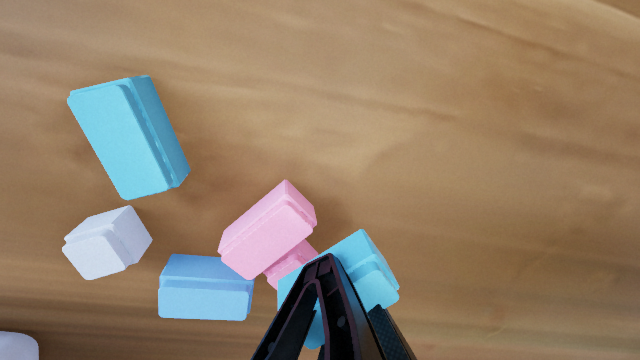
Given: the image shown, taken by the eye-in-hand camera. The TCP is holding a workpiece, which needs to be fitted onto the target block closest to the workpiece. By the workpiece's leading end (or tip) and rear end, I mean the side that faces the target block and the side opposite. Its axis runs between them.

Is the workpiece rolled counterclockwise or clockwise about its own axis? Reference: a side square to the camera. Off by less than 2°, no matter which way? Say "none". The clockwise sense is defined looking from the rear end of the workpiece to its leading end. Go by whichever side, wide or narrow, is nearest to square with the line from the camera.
counterclockwise
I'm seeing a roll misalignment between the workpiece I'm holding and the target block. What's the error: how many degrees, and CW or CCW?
6.5° CW
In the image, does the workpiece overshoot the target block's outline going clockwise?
Yes.
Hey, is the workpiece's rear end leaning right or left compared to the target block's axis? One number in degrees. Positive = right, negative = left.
0.9
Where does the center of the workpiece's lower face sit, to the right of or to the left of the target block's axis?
right
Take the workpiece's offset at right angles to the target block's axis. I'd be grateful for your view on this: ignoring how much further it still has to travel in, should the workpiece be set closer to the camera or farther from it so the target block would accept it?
closer
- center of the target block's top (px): (267, 245)
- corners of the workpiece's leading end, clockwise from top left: (276, 280), (362, 227), (385, 260), (304, 308)
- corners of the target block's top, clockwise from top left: (217, 259), (286, 203), (315, 230), (249, 282)
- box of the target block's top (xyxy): [217, 203, 315, 282]
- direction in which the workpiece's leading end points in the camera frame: [-0.14, -0.41, 0.90]
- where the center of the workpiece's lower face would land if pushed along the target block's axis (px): (328, 255)
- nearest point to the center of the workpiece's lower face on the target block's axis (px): (266, 260)
